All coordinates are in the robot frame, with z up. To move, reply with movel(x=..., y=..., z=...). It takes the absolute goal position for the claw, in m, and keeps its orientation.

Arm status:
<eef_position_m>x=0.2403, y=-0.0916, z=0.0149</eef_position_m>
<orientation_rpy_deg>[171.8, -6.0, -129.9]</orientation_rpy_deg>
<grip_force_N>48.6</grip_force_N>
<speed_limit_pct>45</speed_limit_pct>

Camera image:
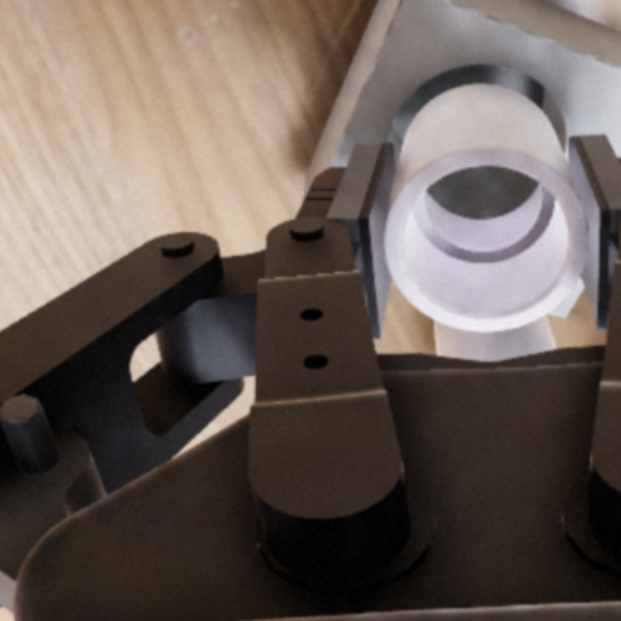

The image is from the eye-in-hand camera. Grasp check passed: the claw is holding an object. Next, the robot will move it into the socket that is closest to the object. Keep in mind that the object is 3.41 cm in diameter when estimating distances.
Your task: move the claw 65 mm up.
movel(x=0.2403, y=-0.0916, z=0.0799)
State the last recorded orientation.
[171.8, -6.0, -129.9]
